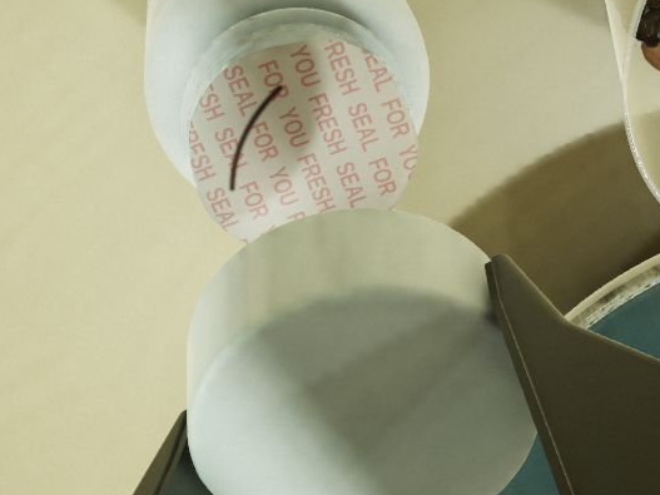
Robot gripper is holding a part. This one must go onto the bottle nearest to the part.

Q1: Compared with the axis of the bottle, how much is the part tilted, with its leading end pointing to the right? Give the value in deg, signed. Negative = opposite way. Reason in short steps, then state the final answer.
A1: Leading end at [353, 346]
10 mm back along its center line: [361, 394]
If it were straight, that would be at [363, 390]
The difference has a component of 3.2 px to the left
At about 7.83 px/mm, that's 3.2 / 7.83 = 0.4 mm
Its back end leans asin(0.4 / 10) = 2° that way, so its leading end points to the right
=> 2
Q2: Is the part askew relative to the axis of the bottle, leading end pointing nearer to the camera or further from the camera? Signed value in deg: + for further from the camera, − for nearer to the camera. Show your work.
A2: If it were straight, the part would be seen about 35° from end-on
It's seen about 39° from end-on
Its back end leans 39 - 35 = 4° further from the camera, so its leading end points nearer to the camera
=> -4
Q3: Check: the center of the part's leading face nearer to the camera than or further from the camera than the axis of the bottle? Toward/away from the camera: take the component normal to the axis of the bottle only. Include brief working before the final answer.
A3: Leading end at [353, 346], bottle at [306, 153]
Gap along the axis ≈ 40.3 mm
Pushed straight on, it lands at [321, 206]
Its miss has a component of 55.0 px further from the camera
Scale that way ≈ 5.56 px/mm
Offset = 55.0 / 5.56 = 9.9 mm
=> Further
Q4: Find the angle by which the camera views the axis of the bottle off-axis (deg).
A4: 26°
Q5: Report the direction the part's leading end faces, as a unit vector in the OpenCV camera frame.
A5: [-0.12, -0.58, 0.80]
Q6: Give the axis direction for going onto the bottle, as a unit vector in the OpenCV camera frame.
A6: [-0.15, -0.52, 0.84]
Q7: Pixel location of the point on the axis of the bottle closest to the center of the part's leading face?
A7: [336, 286]
